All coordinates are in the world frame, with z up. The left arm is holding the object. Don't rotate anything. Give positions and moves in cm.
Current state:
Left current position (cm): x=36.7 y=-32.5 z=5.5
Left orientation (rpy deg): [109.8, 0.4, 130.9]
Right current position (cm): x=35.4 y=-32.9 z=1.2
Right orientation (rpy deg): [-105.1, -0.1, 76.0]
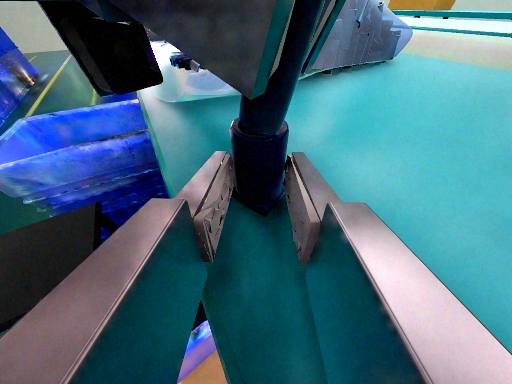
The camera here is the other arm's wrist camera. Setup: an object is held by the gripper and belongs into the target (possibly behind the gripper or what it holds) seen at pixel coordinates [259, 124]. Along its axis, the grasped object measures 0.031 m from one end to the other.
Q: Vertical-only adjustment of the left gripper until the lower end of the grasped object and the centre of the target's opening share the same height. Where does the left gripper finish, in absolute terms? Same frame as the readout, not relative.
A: x=36.7 y=-32.5 z=5.2
